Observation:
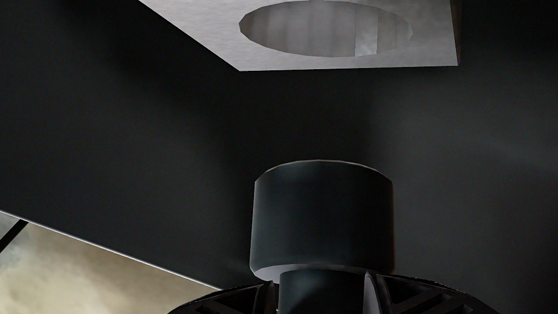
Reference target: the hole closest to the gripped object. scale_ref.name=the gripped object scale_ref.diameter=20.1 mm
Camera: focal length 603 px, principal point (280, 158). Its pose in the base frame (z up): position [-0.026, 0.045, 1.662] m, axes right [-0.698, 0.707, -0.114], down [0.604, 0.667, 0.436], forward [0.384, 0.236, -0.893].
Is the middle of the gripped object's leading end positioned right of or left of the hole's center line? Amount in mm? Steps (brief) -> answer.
Leading end at (324, 182), hole at (324, 32)
Gap along the axis ≈ 22.1 mm
Pushed straight in, it lands at (331, 36)
Its miss has a component of 7.2 px right
Scale that way ≈ 6.67 px/mm
Offset = 7.2 / 6.67 = 1.1 mm
=> 1.1 mm right
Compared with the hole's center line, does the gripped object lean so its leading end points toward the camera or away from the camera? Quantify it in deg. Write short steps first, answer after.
If it were straight, the gripped object would be seen about 85° from end-on
It's seen about 71° from end-on
Its back end leans 85 - 71 = 14° toward the camera, so its leading end points away from the camera
=> 14 deg away
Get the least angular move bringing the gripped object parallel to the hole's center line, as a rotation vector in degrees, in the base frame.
[-9, 11, -2]
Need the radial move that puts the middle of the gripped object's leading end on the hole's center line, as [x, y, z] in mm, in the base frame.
[0.1, -1.4, 1.4]
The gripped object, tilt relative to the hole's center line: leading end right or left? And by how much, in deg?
1 deg left
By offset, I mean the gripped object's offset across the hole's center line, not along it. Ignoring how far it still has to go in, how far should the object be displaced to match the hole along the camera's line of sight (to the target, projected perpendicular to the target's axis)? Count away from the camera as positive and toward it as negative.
-1.6 mm
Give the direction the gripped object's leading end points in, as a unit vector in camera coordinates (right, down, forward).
[0.05, -0.93, 0.36]
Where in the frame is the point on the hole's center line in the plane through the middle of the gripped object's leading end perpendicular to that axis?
(316, 180)
